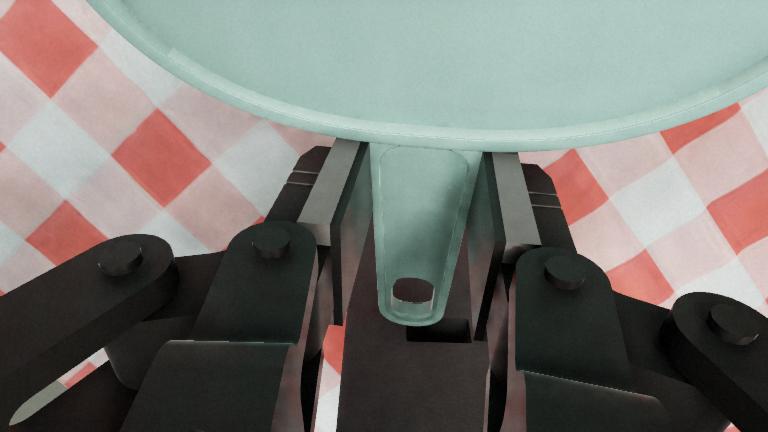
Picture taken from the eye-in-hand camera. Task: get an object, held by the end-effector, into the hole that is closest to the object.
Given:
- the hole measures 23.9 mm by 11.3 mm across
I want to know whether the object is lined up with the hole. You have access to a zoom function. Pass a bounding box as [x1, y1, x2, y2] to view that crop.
[210, 80, 560, 430]
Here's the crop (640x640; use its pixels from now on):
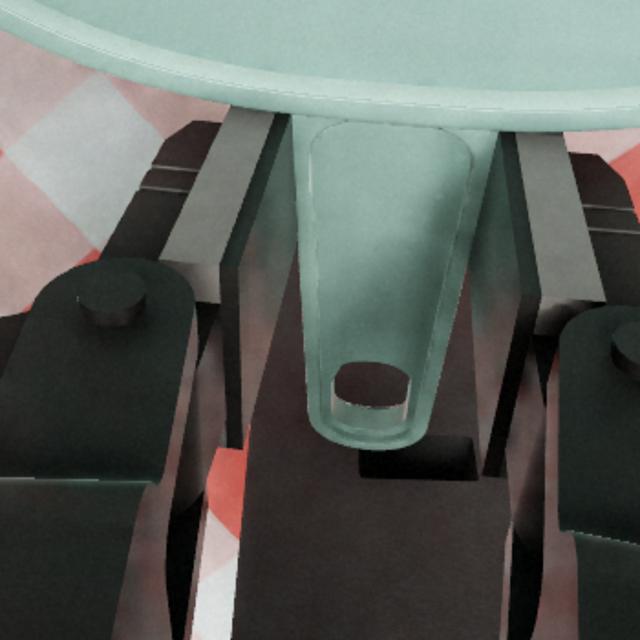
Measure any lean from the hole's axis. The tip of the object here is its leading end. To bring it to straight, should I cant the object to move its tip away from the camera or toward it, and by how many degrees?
Tip toward the camera, 11°
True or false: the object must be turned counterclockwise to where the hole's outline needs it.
True
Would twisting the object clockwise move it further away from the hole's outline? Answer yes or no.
Yes
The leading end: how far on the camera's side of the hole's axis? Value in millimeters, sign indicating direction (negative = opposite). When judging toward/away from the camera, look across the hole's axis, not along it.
13.8
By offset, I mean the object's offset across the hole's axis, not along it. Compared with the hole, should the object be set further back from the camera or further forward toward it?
Further back
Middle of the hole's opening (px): (417, 456)
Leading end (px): (366, 431)
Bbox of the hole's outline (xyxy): [358, 432, 479, 481]
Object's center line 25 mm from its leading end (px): (373, 354)
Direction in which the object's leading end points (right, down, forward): [0.00, 0.63, 0.77]
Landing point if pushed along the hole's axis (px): (358, 505)
